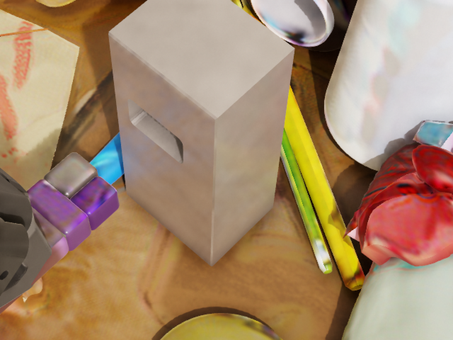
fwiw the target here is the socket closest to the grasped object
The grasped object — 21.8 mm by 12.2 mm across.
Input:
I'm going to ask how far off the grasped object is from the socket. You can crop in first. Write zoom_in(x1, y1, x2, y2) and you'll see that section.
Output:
zoom_in(0, 80, 210, 290)
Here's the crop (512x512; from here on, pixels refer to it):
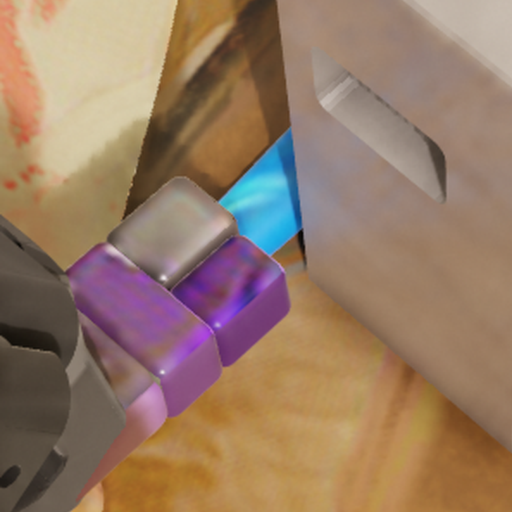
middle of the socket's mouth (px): [378, 125]
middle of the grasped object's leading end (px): [240, 235]
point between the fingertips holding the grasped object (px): [42, 411]
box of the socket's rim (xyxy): [310, 39, 446, 210]
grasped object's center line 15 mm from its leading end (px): [156, 309]
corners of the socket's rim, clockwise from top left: [310, 39], [445, 150], [446, 210], [316, 102]
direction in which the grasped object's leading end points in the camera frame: [0.67, -0.63, 0.39]
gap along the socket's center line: 25.9 mm
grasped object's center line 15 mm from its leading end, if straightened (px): [156, 309]
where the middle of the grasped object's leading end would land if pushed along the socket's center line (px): [378, 113]
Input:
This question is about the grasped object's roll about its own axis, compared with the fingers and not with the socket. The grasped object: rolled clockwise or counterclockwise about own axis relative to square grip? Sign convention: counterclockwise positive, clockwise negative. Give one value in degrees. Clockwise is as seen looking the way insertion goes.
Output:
0
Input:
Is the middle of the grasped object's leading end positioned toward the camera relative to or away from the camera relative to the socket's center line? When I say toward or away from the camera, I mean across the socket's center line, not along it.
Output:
toward
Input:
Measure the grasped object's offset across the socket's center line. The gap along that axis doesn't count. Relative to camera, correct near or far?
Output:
Far
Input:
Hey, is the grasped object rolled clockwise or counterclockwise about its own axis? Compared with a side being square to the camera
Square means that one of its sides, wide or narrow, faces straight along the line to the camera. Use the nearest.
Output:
counterclockwise
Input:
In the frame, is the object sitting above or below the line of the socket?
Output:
Above
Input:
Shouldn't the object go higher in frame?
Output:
No
